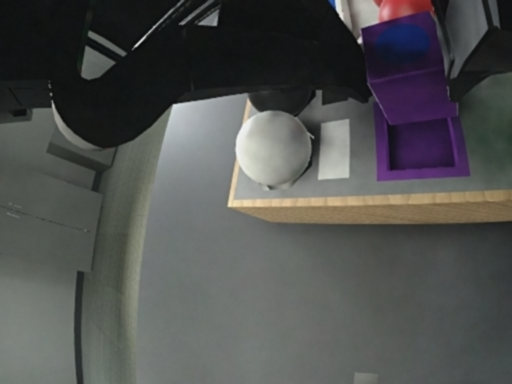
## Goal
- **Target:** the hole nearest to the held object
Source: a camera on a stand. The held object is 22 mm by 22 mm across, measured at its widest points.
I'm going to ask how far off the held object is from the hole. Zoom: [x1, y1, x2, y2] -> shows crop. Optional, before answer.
[322, 40, 512, 230]
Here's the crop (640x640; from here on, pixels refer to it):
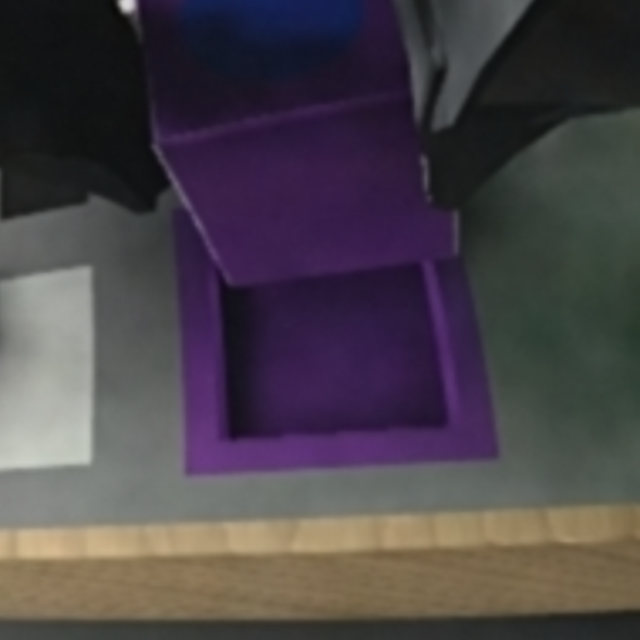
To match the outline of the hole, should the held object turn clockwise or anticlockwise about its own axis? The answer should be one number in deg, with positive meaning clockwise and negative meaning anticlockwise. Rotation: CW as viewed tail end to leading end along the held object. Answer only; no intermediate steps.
-0.1
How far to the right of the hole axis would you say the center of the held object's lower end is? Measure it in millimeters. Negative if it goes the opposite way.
2
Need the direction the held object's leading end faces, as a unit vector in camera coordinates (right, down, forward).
[0.67, 0.26, 0.70]
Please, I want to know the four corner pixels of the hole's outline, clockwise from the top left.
[202, 228], [421, 205], [461, 427], [213, 439]
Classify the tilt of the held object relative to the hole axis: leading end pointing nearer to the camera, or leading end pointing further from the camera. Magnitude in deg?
Further, 1.4 degrees
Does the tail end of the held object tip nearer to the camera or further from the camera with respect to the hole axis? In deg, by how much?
Nearer, 1.4 degrees
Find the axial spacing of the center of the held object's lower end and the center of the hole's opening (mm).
12 mm
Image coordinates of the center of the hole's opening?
[326, 317]
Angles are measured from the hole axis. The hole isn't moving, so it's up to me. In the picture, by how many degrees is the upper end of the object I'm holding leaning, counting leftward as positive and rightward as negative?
4.8°
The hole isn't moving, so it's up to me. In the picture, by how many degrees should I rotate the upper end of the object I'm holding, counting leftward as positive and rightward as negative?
-4.8°
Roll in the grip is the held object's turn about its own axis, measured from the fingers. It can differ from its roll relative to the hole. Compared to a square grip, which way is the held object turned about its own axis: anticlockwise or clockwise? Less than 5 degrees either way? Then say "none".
Anticlockwise
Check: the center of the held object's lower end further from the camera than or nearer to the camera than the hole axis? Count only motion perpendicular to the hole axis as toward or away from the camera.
Further
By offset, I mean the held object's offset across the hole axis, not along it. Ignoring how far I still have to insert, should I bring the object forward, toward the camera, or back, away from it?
I should bring it forward.
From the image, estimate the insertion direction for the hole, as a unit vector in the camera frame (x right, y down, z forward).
[0.60, 0.28, 0.75]
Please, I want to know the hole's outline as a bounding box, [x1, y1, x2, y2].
[202, 205, 461, 439]
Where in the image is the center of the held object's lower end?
[325, 174]
